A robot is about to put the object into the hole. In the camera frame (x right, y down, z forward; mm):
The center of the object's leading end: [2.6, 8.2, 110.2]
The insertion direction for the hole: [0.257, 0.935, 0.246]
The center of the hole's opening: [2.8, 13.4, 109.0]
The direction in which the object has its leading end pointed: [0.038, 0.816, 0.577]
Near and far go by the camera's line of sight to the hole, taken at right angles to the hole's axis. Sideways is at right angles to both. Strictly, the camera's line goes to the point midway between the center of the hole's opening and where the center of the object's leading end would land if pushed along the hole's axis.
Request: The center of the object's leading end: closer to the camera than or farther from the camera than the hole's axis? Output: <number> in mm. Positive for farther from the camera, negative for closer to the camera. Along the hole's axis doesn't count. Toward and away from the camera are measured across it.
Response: 2.4
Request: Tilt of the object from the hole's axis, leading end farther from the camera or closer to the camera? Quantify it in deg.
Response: Farther, 22 degrees
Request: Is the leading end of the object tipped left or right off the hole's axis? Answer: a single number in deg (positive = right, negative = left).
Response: -10
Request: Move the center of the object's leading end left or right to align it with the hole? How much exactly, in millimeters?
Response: Left, 1.1 mm
